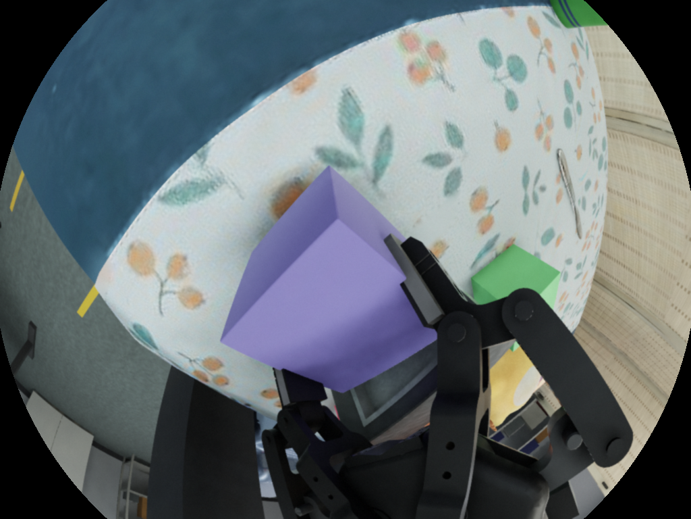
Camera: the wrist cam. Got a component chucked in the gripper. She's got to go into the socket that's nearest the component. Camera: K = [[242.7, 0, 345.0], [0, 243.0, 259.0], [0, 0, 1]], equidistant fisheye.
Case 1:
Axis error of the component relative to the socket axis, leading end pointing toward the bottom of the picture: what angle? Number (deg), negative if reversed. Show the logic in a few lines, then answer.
Leading end at (380, 314)
50 mm back along its center line: (312, 268)
If it were straight, that would be at (305, 280)
The difference has a component of 14.3 px toward the top of the picture
At about 2.14 px/mm, that's 14.3 / 2.14 = 6.7 mm
Its rear end leans asin(6.7 / 50) = 8° that way, so its leading end points toward the bottom of the picture
Answer: 8

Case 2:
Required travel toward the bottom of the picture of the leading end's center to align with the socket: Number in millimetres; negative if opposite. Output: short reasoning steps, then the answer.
Leading end at (380, 314), socket at (383, 337)
Gap along the axis ≈ 10.6 mm
Pushed straight in, it lands at (393, 319)
Its miss has a component of 20.4 px toward the top of the picture
Scale that way ≈ 1.67 px/mm
Offset = 20.4 / 1.67 = 12.2 mm
Answer: 12.2

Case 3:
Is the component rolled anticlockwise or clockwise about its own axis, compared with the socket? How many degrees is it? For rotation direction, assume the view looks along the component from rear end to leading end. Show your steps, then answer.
Across its leading end, its midline runs from (337, 344) to (430, 276)
Matched to the socket, that would run from (339, 353) to (425, 269)
So it's rolled about 12° clockwise
Answer: clockwise, 12 deg

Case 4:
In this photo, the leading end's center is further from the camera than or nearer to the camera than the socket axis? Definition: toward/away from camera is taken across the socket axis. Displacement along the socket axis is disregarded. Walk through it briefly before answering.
Leading end at (380, 314), socket at (383, 337)
Gap along the axis ≈ 10.6 mm
Pushed straight in, it lands at (393, 319)
Its miss has a component of 2.2 px nearer to the camera
Scale that way ≈ 1.14 px/mm
Offset = 2.2 / 1.14 = 1.9 mm
Answer: nearer

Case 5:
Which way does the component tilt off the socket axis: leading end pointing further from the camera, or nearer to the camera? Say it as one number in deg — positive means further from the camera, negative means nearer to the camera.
1

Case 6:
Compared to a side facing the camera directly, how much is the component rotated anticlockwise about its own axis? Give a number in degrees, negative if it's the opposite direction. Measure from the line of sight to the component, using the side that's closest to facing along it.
-29
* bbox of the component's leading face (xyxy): [334, 243, 458, 393]
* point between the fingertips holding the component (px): (335, 299)
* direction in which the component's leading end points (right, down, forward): [0.71, 0.55, 0.45]
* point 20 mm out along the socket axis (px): (358, 329)
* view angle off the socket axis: 47 deg
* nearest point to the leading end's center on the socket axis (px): (370, 333)
